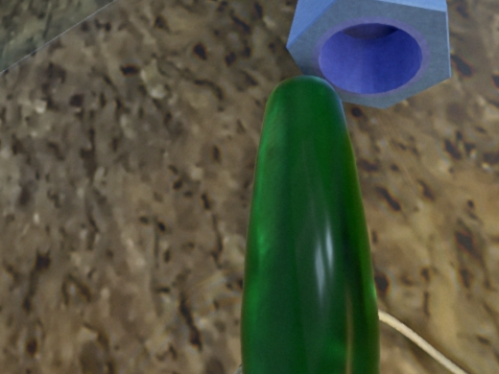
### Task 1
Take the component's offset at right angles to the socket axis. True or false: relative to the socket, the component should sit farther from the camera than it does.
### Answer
False
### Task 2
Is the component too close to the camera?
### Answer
No.
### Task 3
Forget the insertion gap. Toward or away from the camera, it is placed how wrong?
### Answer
Too far away from the camera
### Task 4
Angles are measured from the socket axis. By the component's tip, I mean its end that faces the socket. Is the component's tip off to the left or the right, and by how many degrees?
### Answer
The left, 10°
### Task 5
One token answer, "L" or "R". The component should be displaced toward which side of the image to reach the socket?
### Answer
R
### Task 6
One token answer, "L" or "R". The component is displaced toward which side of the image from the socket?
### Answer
L
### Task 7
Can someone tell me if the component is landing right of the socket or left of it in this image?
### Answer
It's landing left of it.
